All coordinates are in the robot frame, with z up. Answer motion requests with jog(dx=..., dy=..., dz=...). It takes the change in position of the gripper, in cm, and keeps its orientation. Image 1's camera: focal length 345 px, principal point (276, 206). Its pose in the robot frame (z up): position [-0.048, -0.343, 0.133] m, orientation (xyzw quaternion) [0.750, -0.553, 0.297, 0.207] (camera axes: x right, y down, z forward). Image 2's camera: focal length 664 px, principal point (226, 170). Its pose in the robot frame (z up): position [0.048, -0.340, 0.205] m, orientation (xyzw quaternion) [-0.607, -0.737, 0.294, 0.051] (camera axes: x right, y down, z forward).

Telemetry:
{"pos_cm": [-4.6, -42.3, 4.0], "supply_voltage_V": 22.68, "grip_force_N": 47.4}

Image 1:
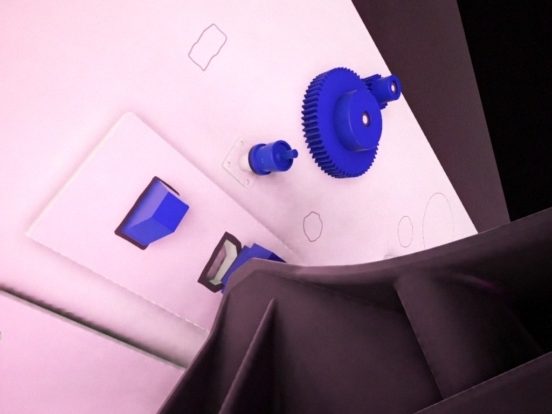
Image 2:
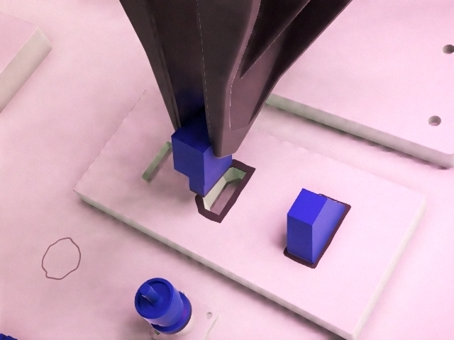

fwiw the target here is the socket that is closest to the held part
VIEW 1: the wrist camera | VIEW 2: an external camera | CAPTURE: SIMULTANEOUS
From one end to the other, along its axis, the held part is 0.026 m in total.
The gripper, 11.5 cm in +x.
jog(dx=11.5, dy=0.0, dz=0.0)

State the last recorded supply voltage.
22.68 V

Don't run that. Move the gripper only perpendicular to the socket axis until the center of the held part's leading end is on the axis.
jog(dx=0.0, dy=0.2, dz=0.0)
